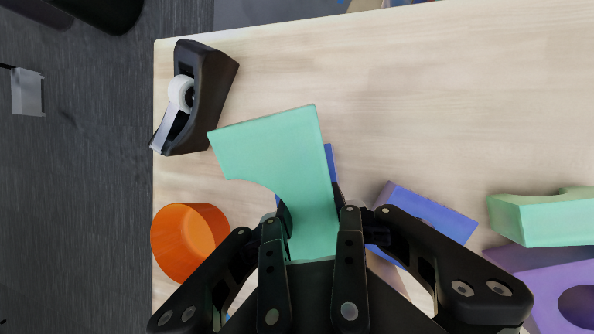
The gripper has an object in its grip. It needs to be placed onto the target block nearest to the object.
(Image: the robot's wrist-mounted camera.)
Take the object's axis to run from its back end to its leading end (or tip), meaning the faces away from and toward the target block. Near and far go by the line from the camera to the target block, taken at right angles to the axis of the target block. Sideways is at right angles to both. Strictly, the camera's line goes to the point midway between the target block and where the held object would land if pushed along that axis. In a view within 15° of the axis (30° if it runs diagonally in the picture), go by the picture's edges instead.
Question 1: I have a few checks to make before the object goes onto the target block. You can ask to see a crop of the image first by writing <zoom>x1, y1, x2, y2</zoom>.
<zoom>160, 74, 420, 334</zoom>
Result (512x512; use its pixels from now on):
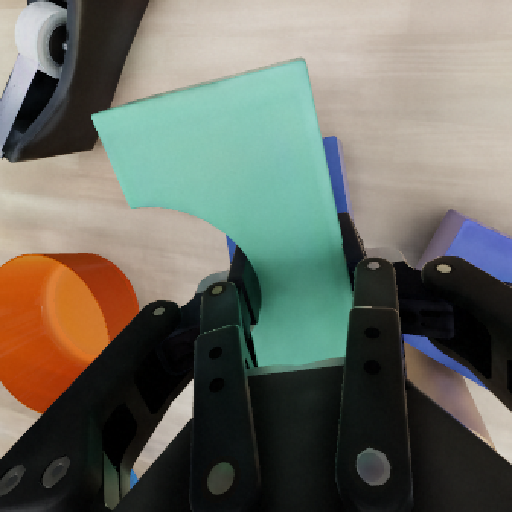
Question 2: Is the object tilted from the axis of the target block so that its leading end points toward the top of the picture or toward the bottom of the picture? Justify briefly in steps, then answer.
Leading end at (262, 232)
30 mm back along its center line: (255, 269)
If it were straight, that would be at (240, 247)
The difference has a component of 26.5 px toward the bottom of the picture
At about 2.45 px/mm, that's 26.5 / 2.45 = 10.8 mm
Its back end leans asin(10.8 / 30) = 21° that way, so its leading end points toward the top of the picture
=> Up
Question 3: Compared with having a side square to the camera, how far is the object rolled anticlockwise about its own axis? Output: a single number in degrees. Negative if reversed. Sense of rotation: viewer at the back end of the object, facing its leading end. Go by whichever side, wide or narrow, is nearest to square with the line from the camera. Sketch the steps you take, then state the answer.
Across its leading end, its midline runs from (191, 245) to (337, 219)
Square to the camera, that would run from (187, 218) to (336, 247)
So it's rolled about 24° anticlockwise
=> 24
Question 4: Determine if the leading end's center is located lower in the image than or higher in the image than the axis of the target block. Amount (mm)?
5.1 mm lower
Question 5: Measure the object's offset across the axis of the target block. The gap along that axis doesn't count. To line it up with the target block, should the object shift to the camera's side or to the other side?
the camera's side
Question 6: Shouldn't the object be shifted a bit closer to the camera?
Yes
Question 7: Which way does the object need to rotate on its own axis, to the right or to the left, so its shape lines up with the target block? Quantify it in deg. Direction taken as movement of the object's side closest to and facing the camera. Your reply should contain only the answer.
1° right
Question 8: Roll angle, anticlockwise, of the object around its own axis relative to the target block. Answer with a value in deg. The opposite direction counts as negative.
1
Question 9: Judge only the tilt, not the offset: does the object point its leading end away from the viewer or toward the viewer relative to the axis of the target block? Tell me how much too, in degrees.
0°
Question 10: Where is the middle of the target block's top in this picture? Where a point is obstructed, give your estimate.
(281, 210)
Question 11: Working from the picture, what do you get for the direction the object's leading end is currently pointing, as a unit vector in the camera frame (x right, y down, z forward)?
[0.07, -0.36, 0.93]
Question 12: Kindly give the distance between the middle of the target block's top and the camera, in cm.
20.2 cm
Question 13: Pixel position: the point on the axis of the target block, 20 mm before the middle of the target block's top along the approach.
(271, 215)
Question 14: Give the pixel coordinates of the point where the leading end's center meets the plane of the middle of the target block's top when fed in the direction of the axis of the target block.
(279, 221)
